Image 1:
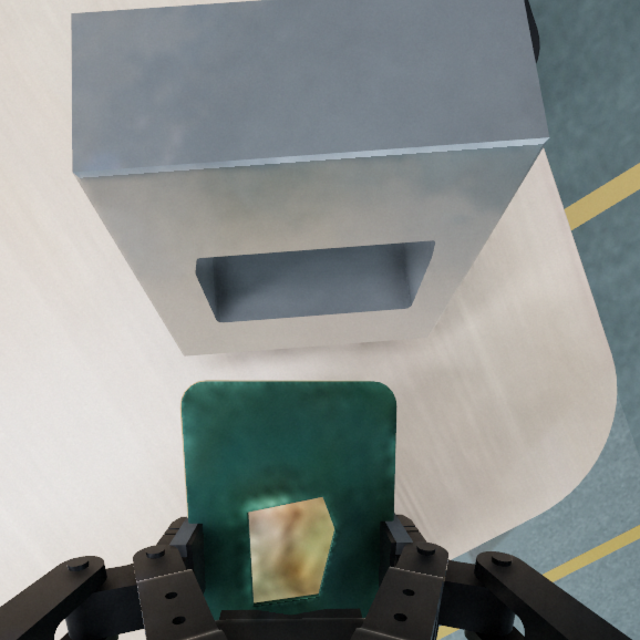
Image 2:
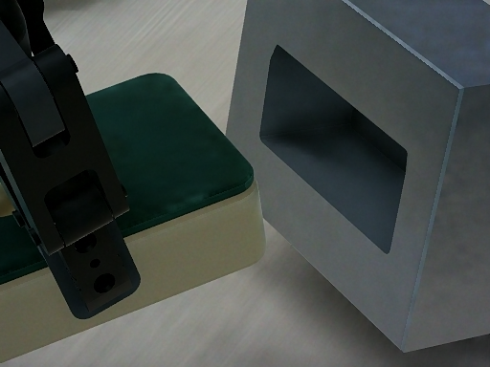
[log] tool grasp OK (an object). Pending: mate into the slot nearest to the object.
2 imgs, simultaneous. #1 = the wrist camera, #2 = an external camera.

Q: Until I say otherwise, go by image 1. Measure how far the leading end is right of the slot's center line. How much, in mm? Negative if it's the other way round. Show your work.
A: Leading end at (288, 382), slot at (314, 286)
Gap along the axis ≈ 31.6 mm
Pushed straight in, it lands at (281, 299)
Its miss has a component of 33.5 px left
Scale that way ≈ 2.83 px/mm
Offset = 33.5 / 2.83 = 11.8 mm
Answer: -11.8
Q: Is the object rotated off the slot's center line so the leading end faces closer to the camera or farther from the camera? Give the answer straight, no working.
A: Closer
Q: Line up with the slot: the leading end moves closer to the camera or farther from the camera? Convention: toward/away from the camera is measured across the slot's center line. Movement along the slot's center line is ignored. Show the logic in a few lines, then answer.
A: Image 1: leading end at (288, 382), slot at (314, 286)
Image 2: leading end at (219, 156), slot at (329, 145)
Let g be the gap along the axis, d the offset away from image 1's camera, and s the offset to the right in image 1
s ≈ -11.8 mm
In image 1 it looks 28.5 mm out along the axis: 0.82 g + 0.57 d + 0.03 s = 28.5
In image 2 it looks -1.5 mm across the axis (down is positive): 0.87 d + 0.5 s = -1.5
Solving: g = 31.7 mm, d = 5.1 mm
Answer: Closer
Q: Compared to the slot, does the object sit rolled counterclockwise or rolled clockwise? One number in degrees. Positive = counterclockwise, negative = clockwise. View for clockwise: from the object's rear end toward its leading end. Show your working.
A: Across its leading end, its midline runs from (198, 383) to (377, 381)
Matched to the slot, that would run from (198, 383) to (377, 381)
So it's rolled about 0°
Answer: 0
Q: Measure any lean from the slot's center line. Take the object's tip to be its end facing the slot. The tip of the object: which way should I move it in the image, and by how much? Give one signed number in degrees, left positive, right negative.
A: 4°
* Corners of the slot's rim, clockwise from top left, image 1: (190, 258), (441, 239), (409, 308), (214, 323)
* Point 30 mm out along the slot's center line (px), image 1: (321, 368)
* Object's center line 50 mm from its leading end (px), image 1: (290, 522)
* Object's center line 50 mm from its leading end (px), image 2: (69, 212)
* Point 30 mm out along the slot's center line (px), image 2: (246, 157)
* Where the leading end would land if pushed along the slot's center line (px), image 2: (306, 143)
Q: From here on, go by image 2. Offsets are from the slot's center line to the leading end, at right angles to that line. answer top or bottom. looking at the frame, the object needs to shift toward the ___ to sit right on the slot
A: bottom
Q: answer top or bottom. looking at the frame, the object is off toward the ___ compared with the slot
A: top
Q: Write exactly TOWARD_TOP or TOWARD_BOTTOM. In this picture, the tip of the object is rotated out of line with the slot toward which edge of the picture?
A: TOWARD_TOP
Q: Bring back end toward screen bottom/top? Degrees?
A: Toward screen top, 12°
